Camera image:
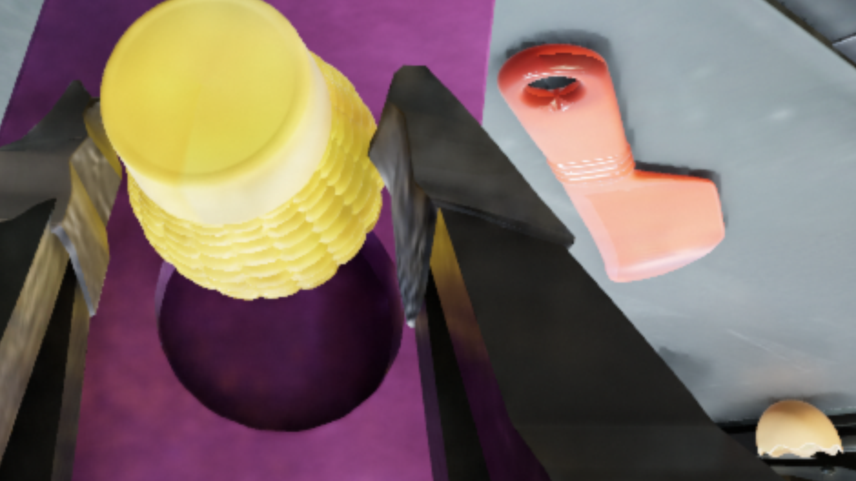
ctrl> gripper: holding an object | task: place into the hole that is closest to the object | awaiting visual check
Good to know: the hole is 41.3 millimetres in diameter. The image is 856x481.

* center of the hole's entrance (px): (279, 302)
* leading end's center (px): (263, 179)
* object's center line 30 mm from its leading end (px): (219, 110)
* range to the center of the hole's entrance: 16.5 cm
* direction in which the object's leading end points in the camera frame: [0.23, 0.34, 0.91]
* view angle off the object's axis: 20 deg
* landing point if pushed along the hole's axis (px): (259, 218)
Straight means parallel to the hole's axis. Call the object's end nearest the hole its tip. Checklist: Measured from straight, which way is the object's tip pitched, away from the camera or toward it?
The tip is pitched 8° away from the camera.
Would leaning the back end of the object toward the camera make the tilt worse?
Yes
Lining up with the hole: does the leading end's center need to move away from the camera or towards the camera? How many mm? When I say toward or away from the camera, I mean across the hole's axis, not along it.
towards, 14 mm
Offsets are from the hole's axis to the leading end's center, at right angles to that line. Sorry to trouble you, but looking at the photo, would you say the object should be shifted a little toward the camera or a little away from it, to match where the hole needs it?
toward
